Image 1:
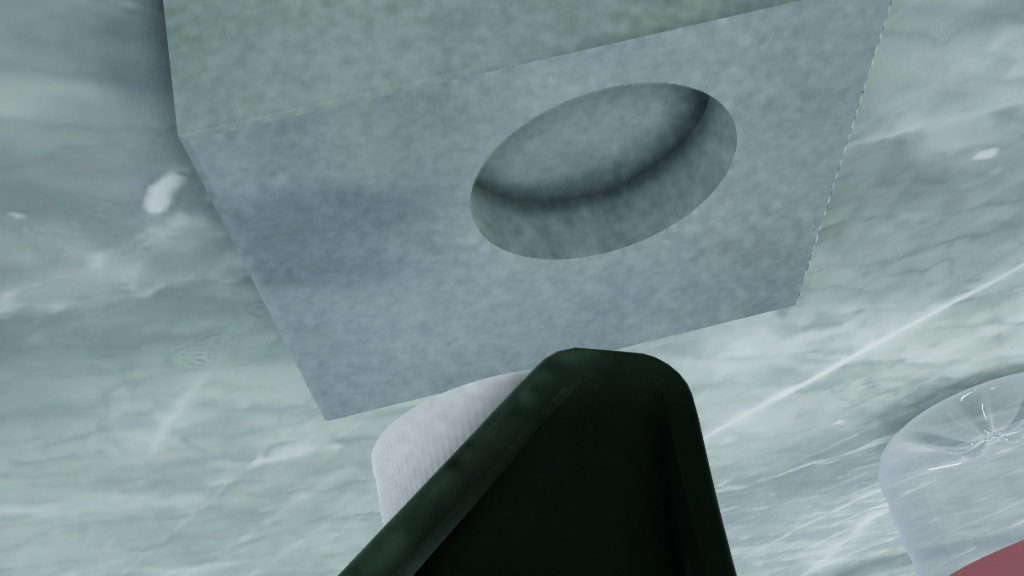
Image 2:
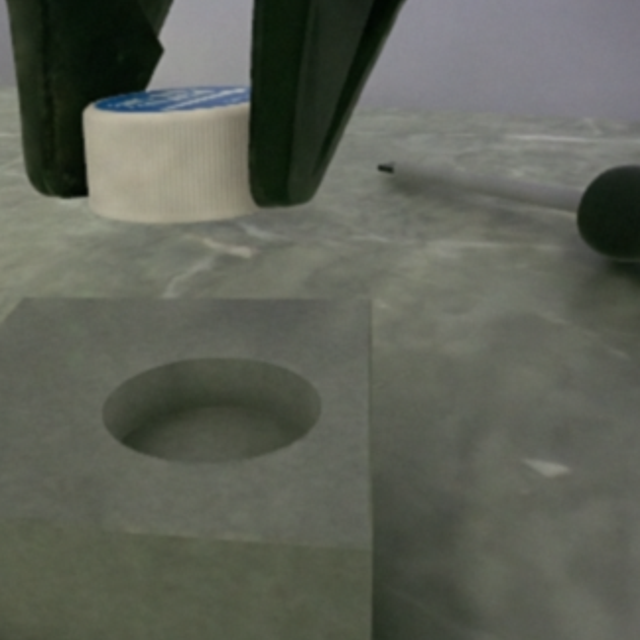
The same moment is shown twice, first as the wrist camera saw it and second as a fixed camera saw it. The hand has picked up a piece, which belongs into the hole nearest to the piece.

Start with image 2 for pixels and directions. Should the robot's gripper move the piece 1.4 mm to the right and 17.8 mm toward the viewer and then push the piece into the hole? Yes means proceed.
No. Tilt the piece's tail end 2 deg toward the viewer, pivoting on its leading end. Then make that move, and guide it straight in.
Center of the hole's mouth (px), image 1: (604, 179)
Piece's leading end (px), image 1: (514, 436)
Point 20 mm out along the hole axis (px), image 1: (658, 328)
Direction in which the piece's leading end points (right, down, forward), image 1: [-0.19, -0.84, 0.51]
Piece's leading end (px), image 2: (187, 198)
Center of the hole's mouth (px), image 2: (210, 404)
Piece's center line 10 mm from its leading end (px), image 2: (183, 131)
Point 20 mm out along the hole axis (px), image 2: (202, 274)
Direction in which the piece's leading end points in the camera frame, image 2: [0.08, 0.93, 0.35]
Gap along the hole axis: 25.8 mm
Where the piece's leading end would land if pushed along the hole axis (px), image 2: (197, 352)
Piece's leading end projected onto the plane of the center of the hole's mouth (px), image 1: (461, 237)

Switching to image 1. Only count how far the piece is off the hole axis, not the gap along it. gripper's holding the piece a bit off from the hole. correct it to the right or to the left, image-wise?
to the right
